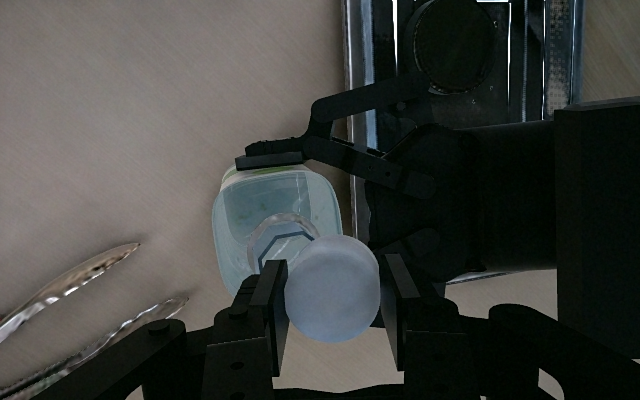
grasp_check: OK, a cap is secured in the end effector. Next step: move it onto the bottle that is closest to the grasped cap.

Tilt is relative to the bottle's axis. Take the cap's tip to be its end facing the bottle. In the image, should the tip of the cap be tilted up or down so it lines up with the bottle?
down
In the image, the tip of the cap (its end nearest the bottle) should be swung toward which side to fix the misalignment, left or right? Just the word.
left
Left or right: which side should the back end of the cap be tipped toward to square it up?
Right
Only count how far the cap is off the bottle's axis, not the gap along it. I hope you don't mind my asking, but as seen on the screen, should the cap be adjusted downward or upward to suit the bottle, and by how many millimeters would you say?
Upward, 2.4 mm
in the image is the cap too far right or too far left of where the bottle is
too far right
